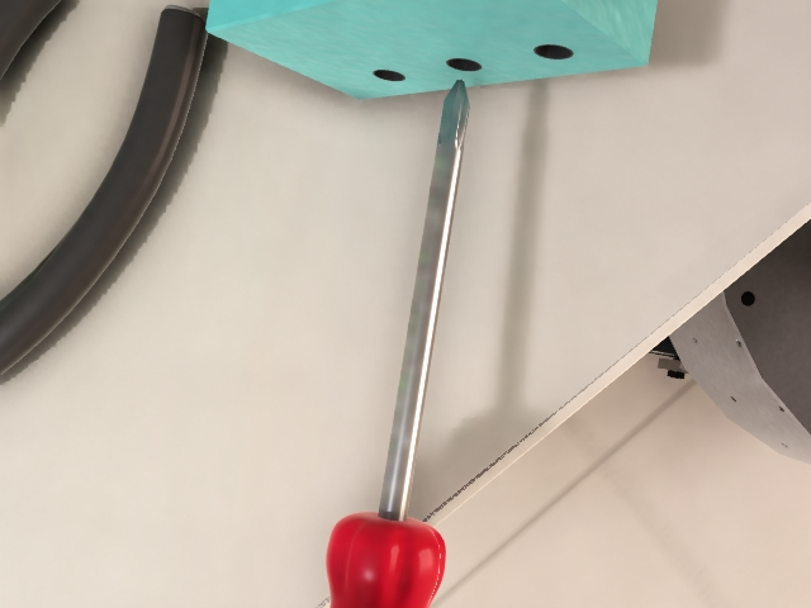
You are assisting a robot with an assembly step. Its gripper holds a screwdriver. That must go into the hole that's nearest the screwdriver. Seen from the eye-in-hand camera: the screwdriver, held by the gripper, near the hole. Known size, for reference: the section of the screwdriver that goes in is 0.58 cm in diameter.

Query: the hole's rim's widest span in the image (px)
32 px
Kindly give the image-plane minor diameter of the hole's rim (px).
11 px
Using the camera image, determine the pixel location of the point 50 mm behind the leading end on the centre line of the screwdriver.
[424, 310]
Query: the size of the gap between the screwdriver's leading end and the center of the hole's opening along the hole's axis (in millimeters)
3 mm
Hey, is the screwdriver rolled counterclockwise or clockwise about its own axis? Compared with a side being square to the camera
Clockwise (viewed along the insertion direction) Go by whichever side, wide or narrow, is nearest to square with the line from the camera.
Counterclockwise
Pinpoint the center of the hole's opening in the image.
[463, 64]
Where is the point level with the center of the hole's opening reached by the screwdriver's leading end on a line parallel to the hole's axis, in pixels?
[462, 67]
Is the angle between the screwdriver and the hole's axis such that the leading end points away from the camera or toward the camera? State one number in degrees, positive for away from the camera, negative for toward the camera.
5.3
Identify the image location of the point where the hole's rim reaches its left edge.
[447, 62]
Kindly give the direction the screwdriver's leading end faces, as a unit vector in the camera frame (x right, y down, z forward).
[0.16, -0.98, 0.12]
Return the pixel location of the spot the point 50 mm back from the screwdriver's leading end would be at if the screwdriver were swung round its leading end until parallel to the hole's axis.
[424, 312]
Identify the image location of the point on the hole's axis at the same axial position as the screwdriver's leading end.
[461, 78]
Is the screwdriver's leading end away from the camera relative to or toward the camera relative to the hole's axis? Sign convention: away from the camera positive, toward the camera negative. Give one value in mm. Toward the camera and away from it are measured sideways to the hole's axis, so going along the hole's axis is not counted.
2
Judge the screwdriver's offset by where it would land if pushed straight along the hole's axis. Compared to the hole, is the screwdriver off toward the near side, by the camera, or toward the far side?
Toward the far side, 2 mm.
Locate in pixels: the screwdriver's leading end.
[460, 80]
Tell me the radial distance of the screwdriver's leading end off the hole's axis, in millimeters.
2 mm
